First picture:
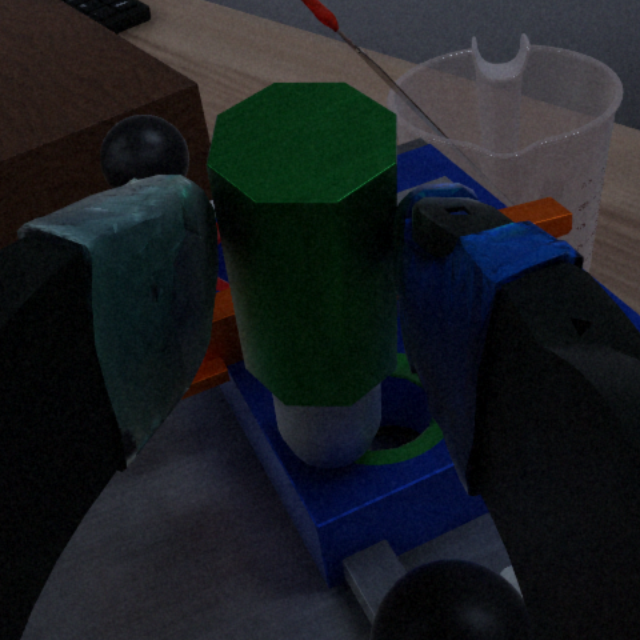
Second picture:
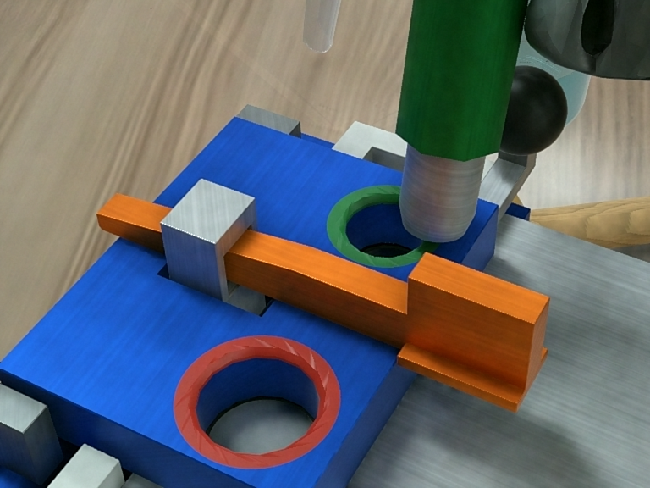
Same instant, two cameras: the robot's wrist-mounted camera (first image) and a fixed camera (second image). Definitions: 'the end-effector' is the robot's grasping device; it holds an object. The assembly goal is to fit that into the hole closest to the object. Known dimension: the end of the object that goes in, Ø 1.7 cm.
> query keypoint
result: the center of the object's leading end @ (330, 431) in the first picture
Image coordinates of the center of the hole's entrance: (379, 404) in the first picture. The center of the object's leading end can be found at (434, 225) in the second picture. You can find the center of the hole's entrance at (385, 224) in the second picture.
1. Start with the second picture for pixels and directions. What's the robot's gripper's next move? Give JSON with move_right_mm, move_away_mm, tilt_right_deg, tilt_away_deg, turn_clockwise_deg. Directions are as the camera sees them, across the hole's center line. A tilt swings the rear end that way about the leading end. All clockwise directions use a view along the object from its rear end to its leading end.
{"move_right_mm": -10.8, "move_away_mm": 1.8, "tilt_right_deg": -6, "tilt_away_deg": -10, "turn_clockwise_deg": 0}
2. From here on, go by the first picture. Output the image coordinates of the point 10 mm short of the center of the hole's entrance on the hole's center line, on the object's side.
(374, 362)
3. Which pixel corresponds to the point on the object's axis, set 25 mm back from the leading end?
(322, 338)
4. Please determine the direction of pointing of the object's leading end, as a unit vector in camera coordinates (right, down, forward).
[0.04, 0.69, 0.72]
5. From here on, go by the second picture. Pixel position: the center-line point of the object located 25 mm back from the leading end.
(450, 127)
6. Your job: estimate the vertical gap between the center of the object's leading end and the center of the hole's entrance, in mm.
2.0 mm
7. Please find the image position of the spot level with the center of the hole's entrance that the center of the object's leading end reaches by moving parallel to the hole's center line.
(433, 231)
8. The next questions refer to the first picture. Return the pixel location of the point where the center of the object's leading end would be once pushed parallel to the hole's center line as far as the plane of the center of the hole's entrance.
(331, 439)
